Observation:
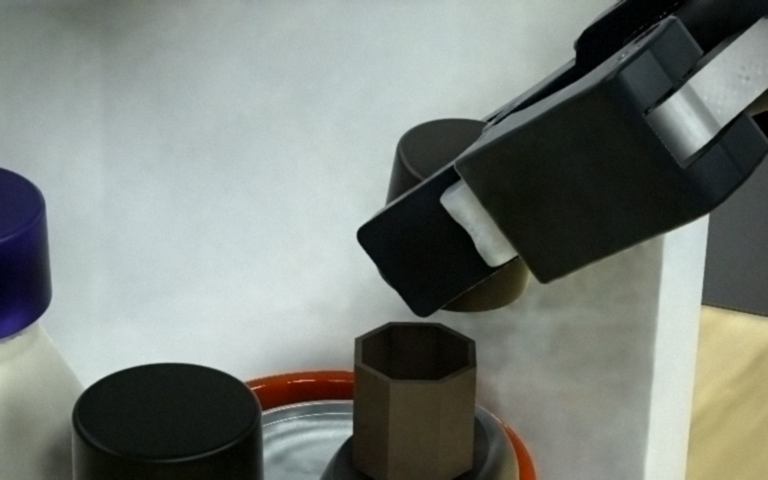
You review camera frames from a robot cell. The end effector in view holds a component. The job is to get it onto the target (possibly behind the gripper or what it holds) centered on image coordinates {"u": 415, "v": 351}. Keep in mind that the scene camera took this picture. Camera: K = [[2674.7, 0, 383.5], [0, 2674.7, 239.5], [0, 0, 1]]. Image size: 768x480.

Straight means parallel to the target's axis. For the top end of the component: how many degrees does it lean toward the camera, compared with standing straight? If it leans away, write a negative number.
+4°
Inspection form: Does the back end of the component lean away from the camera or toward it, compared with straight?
The back end leans 4° toward the camera.
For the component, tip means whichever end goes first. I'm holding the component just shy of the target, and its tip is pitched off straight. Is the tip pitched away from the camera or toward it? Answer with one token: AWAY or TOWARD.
AWAY
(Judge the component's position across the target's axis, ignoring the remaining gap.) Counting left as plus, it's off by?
-6.6 mm
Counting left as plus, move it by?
6.6 mm
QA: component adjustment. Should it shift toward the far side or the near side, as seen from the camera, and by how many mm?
Near side, 12.9 mm
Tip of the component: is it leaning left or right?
Left.
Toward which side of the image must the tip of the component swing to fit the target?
Right
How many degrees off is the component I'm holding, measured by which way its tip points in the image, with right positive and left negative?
-7°
